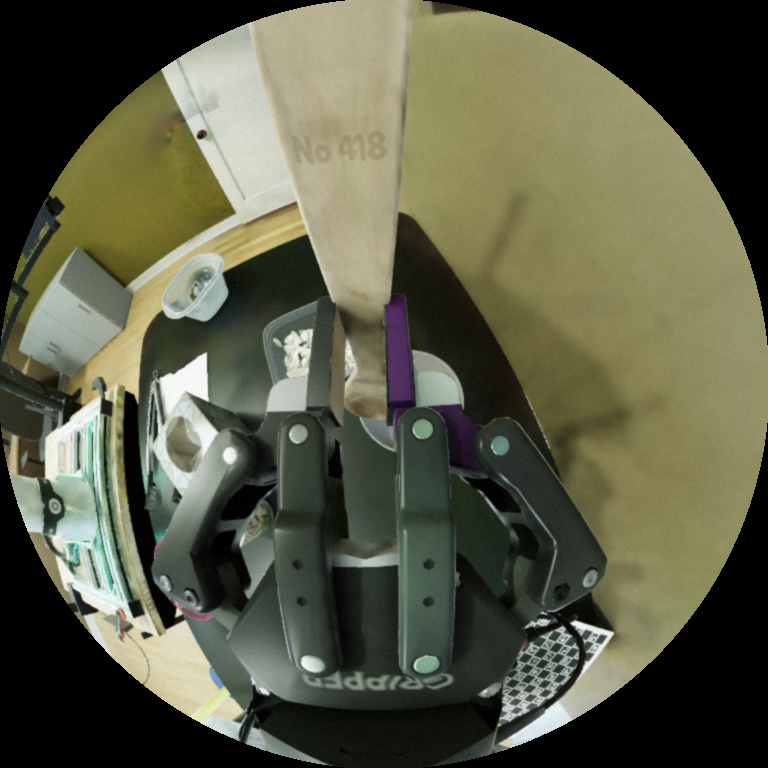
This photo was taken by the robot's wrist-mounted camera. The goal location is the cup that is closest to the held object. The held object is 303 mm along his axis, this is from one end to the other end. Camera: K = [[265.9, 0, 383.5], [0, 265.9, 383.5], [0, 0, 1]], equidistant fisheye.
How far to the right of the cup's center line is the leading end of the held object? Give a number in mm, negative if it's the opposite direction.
-31.9

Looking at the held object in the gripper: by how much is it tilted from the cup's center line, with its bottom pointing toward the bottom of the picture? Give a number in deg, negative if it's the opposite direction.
-1

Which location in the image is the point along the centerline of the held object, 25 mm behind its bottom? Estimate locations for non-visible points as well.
[374, 410]

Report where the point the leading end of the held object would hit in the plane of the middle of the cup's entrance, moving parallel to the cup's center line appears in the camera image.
[375, 416]

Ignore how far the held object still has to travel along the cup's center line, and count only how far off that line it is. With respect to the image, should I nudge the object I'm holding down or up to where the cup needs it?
up

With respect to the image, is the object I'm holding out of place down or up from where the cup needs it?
down

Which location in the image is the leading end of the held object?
[375, 416]

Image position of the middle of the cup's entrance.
[410, 399]

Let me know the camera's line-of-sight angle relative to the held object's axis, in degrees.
11

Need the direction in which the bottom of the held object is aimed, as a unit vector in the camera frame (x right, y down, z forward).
[0.00, 0.31, 0.95]
